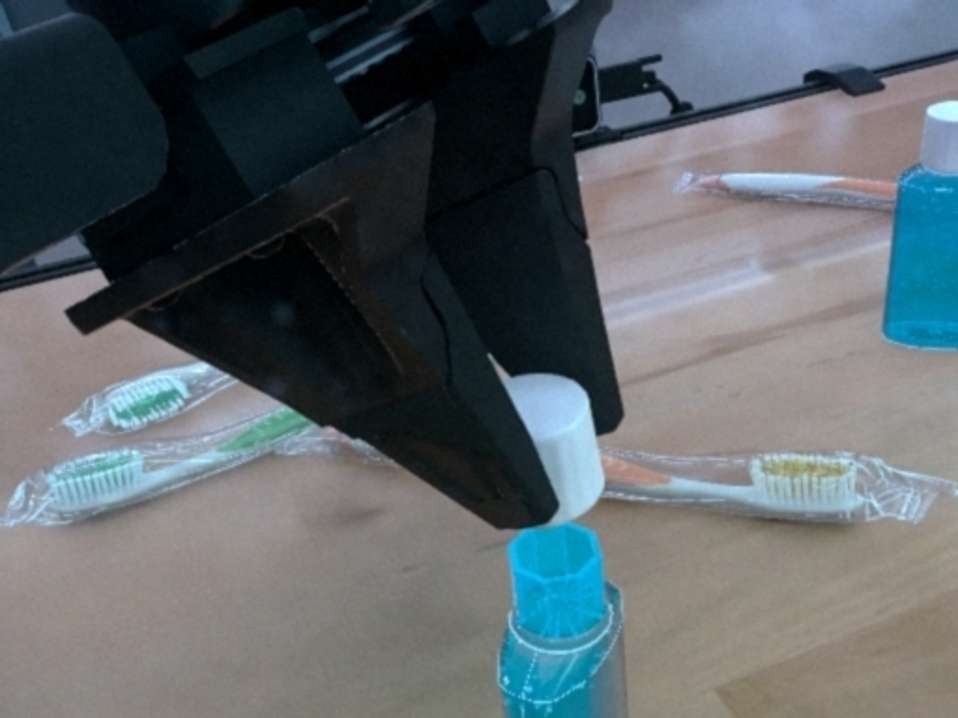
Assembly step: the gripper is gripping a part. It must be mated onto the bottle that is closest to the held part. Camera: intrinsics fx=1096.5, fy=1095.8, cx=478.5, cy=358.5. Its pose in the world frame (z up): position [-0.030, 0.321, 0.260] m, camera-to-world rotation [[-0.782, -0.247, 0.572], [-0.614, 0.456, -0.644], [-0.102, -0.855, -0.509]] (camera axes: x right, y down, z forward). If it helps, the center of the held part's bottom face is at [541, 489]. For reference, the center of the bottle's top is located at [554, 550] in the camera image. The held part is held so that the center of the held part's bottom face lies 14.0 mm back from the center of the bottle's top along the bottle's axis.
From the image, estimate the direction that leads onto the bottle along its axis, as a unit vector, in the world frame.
[0.00, 0.00, -1.00]

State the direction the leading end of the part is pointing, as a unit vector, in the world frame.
[-0.08, -0.04, -1.00]

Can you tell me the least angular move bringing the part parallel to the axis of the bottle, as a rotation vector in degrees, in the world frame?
[2, -4, 0]

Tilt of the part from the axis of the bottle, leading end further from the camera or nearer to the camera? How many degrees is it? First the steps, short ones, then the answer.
Leading end at [541, 489]
10 mm back along its center line: [532, 444]
If it were straight, that would be at [537, 444]
The difference has a component of 0.5 px further from the camera
At about 3.27 px/mm, that's 0.5 / 3.27 = 0.2 mm
Its back end leans asin(0.2 / 10) = 1° that way, so its leading end points nearer to the camera
=> nearer, 1°

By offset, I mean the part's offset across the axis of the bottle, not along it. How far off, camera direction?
0.9 mm too far from the camera.

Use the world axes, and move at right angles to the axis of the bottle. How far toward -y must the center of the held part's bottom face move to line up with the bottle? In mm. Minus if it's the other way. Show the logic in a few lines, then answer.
Move to the right ≈ 1.5 mm, along [-0.78, -0.62, 0.00]
Move further from the camera ≈ -0.9 mm, along [0.62, -0.78, 0.00]
y: 1.5 × -0.62 + -0.9 × -0.78 = -0.2 mm
=> 0.2
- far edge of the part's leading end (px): [538, 452]
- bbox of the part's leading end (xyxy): [479, 451, 604, 530]
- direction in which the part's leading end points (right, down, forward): [0.19, 0.85, 0.49]
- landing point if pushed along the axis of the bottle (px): [546, 548]
